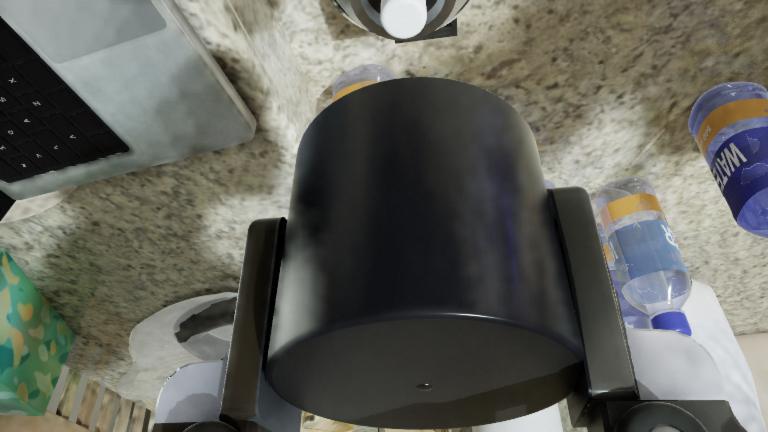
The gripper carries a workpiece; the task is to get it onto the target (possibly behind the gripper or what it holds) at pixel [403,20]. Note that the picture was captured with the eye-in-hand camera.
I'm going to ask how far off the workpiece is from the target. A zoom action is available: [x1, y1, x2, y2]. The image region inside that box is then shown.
[210, 0, 630, 420]
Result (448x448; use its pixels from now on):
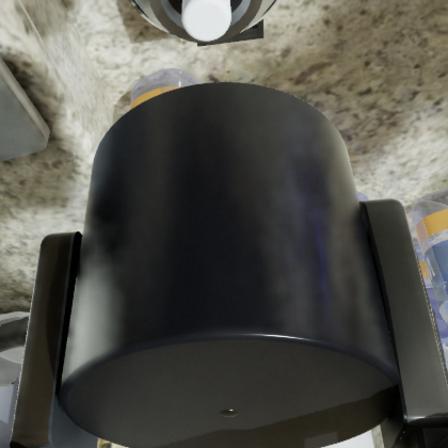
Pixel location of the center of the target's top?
x=206, y=21
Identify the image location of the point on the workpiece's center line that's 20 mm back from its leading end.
x=222, y=266
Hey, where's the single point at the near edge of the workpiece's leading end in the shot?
x=217, y=81
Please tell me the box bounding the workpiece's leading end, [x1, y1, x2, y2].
[92, 81, 349, 255]
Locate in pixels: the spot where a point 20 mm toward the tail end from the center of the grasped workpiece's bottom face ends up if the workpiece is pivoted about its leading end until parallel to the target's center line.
x=221, y=264
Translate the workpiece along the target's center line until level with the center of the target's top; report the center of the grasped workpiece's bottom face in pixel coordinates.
x=215, y=53
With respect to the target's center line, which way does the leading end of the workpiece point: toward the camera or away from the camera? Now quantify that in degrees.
Toward, 1.4°
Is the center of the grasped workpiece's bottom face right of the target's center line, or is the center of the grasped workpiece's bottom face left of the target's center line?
Right
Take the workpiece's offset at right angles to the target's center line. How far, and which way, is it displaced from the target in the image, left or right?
2.0 mm right
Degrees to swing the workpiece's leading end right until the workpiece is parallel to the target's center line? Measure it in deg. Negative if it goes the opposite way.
0.2
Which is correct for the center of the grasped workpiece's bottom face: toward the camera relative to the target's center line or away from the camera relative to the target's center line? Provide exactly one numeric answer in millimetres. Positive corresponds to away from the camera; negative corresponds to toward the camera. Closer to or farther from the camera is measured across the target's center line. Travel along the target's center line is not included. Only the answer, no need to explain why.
8.8
